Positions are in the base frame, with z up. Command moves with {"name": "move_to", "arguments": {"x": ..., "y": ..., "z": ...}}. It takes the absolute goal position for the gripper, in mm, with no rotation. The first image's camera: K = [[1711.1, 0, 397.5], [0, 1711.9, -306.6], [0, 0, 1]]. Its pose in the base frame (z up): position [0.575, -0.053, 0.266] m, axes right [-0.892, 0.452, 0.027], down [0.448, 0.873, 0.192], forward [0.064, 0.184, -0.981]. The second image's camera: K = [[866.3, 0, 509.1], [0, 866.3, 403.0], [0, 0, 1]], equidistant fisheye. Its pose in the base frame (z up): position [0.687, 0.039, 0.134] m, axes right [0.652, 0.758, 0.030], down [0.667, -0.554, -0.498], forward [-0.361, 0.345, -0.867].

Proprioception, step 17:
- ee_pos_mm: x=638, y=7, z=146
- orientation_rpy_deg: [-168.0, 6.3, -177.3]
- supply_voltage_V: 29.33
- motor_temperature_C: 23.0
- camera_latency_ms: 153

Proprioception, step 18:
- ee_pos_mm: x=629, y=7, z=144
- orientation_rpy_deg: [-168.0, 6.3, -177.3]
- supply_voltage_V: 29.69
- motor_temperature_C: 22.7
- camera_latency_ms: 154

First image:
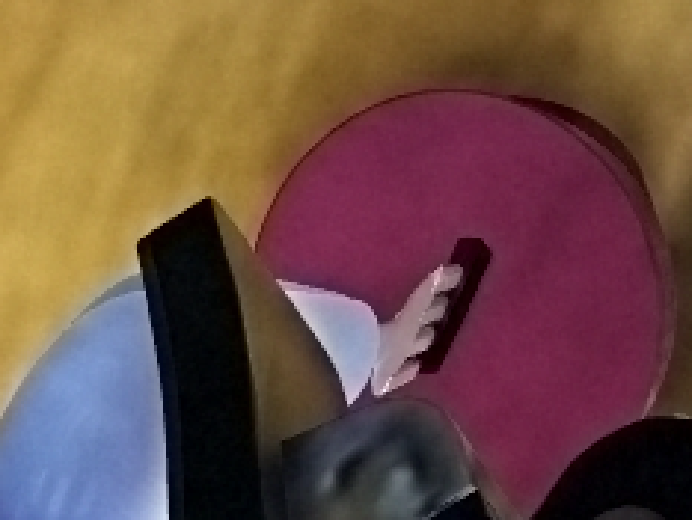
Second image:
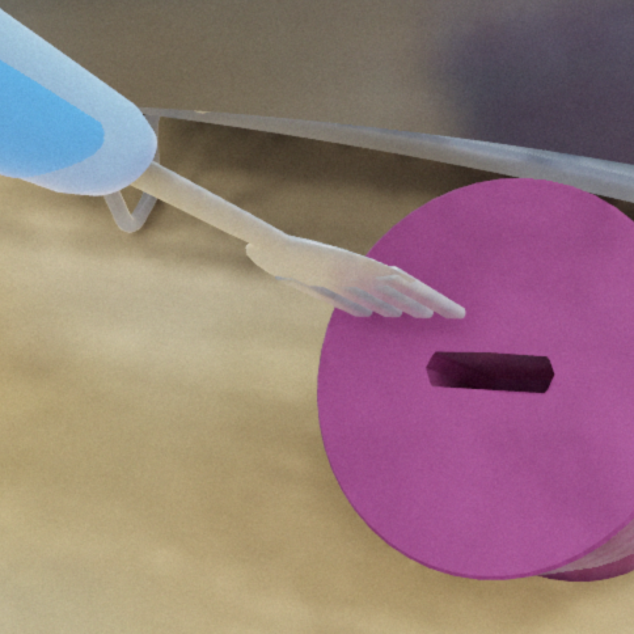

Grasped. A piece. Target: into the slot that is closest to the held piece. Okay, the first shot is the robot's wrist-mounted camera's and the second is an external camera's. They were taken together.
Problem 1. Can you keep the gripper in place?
{"name": "move_to", "arguments": {"x": 629, "y": 7, "z": 144}}
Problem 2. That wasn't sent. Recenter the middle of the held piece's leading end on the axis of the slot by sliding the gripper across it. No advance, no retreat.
{"name": "move_to", "arguments": {"x": 631, "y": 5, "z": 143}}
